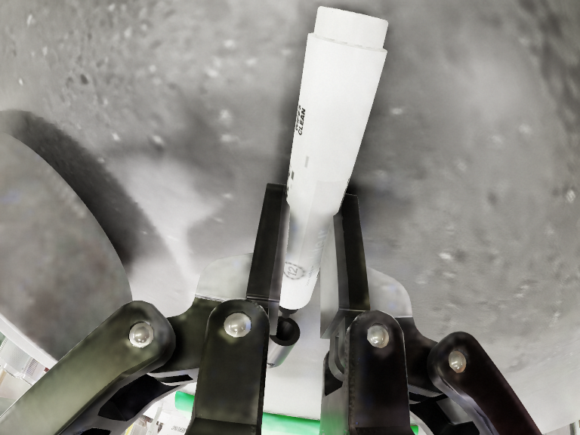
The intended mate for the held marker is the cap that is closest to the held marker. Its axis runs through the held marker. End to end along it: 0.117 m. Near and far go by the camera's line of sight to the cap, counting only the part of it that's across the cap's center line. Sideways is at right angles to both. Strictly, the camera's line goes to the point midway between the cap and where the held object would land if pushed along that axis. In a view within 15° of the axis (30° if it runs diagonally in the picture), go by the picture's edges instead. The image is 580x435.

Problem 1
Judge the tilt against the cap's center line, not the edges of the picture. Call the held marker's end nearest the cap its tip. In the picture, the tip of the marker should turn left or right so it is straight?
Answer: left

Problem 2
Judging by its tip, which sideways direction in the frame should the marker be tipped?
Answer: Left

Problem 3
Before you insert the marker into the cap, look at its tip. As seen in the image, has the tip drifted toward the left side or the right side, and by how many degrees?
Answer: The right side, 7 degrees

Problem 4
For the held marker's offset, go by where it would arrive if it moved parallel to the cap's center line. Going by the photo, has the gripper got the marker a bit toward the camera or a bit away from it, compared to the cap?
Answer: A bit away from the camera, 1 mm.

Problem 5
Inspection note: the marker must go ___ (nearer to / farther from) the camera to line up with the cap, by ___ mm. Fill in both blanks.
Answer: Nearer to, 1 mm

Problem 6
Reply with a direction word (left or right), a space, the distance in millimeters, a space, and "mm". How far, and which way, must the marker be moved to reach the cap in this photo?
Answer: right 3 mm
